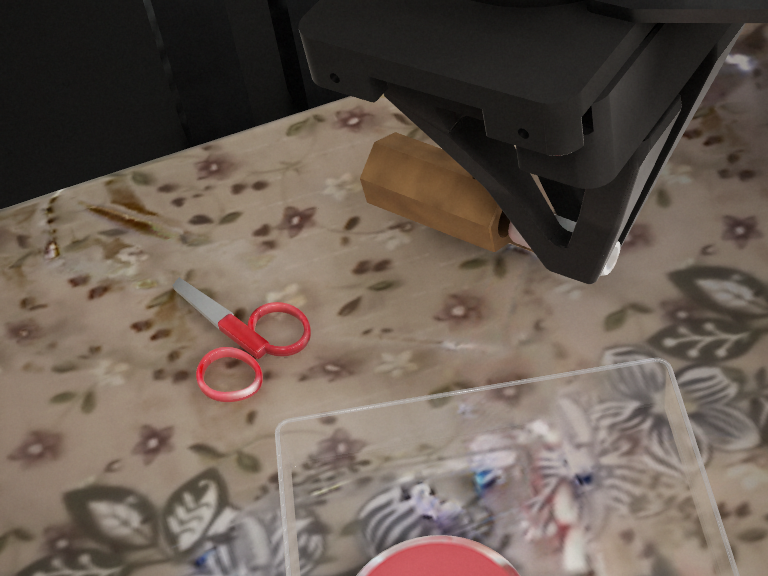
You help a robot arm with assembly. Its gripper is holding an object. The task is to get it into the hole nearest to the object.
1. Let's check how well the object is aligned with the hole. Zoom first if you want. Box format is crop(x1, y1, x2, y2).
crop(450, 110, 660, 320)
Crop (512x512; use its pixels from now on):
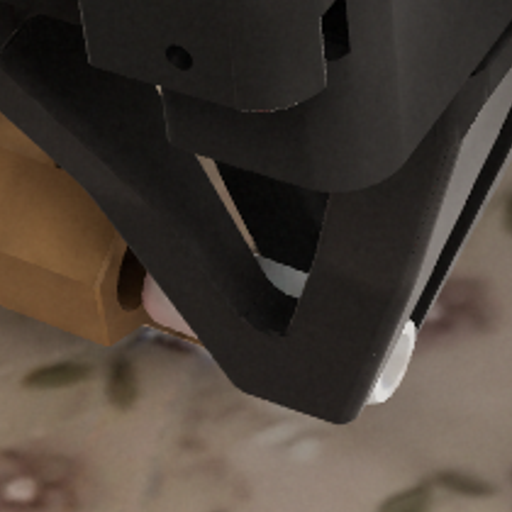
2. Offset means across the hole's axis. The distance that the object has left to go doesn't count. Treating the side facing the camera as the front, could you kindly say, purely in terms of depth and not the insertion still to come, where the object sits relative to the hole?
Behind it
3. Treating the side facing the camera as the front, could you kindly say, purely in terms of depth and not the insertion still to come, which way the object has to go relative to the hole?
Toward the front
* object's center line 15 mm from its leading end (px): (284, 319)
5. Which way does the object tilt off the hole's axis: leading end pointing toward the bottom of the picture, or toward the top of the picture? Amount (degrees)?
0°
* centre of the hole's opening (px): (146, 258)
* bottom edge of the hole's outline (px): (125, 311)
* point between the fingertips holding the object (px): (326, 362)
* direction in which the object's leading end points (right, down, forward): [-0.83, -0.36, 0.44]
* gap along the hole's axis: 1.7 mm
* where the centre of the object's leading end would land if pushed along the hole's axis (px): (149, 267)
